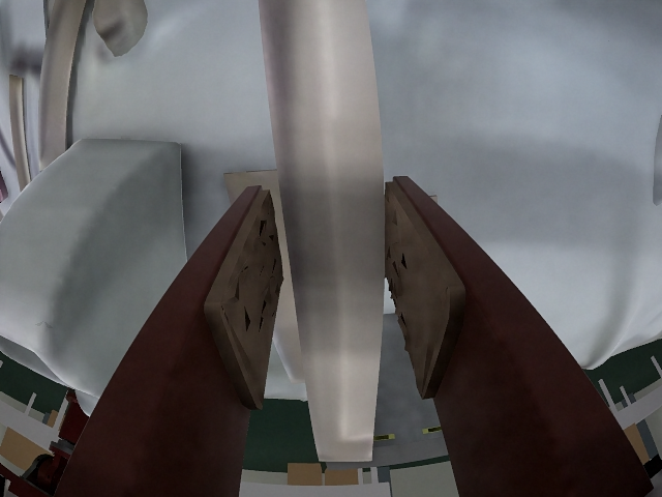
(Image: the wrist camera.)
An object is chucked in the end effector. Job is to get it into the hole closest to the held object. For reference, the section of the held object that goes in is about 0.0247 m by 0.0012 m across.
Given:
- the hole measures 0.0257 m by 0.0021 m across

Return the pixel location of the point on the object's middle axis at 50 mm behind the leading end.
(340, 404)
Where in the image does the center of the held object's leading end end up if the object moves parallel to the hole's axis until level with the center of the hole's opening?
(345, 462)
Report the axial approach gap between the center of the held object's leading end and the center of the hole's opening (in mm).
2 mm
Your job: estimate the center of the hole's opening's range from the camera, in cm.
16.0 cm
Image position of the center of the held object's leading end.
(345, 460)
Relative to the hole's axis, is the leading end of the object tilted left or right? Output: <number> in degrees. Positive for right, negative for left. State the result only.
1
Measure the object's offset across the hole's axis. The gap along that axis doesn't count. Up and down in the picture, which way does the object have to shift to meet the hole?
Up
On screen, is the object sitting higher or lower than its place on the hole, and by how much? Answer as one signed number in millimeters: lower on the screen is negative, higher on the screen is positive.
-12 mm
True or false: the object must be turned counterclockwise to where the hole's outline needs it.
True
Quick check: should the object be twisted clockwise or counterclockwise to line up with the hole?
counterclockwise
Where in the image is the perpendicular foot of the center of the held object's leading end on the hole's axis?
(363, 438)
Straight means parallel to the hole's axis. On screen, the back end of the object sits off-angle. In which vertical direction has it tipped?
Up
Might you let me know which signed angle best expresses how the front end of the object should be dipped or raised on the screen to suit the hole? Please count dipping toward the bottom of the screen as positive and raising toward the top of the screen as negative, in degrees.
-12°
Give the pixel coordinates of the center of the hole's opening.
(362, 439)
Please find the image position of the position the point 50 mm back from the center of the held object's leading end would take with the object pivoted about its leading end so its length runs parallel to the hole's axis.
(343, 429)
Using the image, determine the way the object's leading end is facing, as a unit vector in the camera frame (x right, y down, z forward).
[0.07, 0.90, 0.43]
